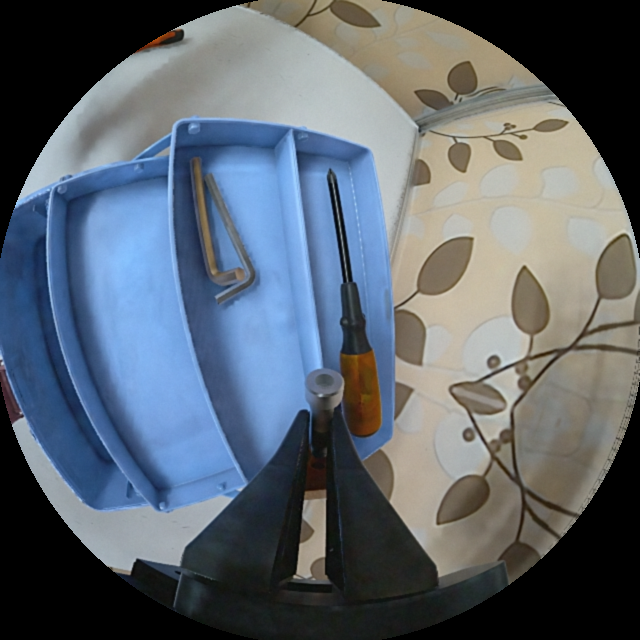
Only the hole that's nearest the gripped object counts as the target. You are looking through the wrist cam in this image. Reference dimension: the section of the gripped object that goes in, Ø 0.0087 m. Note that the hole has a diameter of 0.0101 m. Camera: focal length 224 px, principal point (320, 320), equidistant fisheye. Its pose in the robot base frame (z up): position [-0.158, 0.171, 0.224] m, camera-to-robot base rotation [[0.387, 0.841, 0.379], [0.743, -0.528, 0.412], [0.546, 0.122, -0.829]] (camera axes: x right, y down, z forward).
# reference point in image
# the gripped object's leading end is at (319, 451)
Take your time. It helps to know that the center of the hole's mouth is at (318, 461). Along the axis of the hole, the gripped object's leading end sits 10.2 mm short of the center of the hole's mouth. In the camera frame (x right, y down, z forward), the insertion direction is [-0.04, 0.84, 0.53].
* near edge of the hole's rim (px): (317, 469)
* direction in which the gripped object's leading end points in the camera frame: [-0.03, 0.86, 0.51]
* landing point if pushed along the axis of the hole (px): (318, 458)
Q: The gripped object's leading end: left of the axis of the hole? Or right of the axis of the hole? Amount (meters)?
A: 0.000 m
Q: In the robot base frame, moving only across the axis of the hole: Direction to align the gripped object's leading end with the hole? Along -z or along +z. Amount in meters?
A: +z, 0.001 m
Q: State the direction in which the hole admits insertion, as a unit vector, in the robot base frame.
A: [0.90, -0.25, -0.36]
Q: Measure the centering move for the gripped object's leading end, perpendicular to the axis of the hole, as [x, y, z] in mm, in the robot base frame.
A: [0.2, -1.3, 1.3]
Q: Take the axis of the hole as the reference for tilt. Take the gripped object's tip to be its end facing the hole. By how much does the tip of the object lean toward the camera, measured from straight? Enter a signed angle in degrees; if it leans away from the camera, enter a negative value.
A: 2°
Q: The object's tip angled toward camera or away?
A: toward
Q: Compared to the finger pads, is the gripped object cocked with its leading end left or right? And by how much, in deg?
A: 0°
